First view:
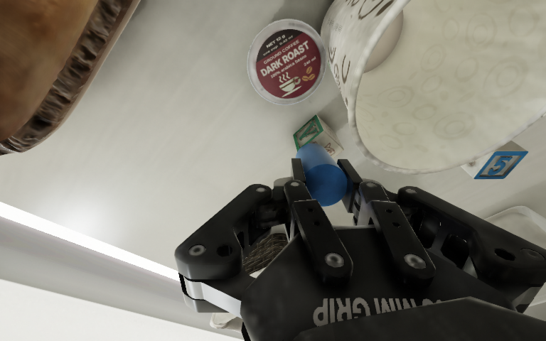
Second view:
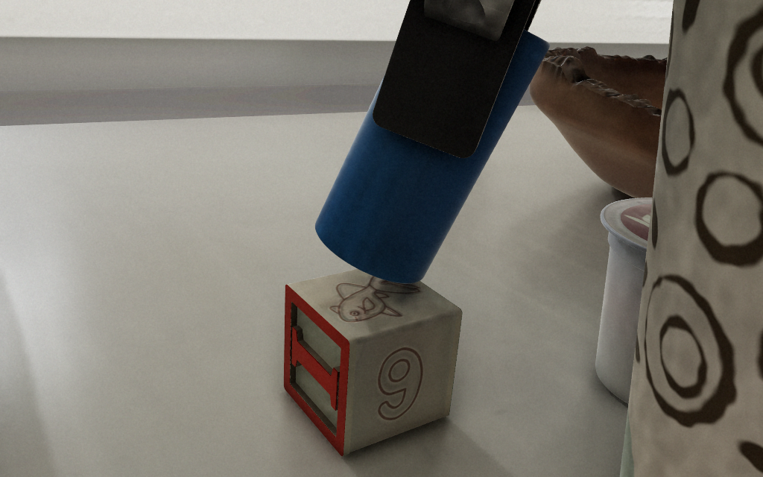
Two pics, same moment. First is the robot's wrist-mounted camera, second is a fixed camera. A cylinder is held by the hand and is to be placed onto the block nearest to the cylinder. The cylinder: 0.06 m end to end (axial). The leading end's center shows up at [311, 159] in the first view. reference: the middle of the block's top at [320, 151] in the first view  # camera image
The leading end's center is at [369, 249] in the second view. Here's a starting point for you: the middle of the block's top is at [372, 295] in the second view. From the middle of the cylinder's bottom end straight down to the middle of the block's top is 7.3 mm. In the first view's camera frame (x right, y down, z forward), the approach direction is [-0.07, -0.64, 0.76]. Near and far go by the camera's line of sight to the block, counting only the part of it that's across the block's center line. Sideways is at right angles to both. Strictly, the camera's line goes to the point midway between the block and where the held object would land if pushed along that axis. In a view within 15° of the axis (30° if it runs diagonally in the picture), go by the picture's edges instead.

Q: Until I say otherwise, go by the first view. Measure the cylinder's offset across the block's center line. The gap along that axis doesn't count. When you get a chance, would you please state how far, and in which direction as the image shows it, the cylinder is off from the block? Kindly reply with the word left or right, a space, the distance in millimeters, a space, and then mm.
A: left 9.9 mm
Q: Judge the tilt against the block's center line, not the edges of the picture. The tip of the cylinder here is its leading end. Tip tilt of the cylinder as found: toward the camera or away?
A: As found, the tip is tilted 21.4° away from the camera.
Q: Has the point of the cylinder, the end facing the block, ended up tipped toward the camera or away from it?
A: Away from it
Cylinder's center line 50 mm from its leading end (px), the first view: [322, 180]
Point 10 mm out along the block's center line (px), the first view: [323, 157]
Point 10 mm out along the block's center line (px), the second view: [374, 256]
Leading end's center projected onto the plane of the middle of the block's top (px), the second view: [367, 277]
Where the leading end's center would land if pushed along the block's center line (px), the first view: [310, 154]
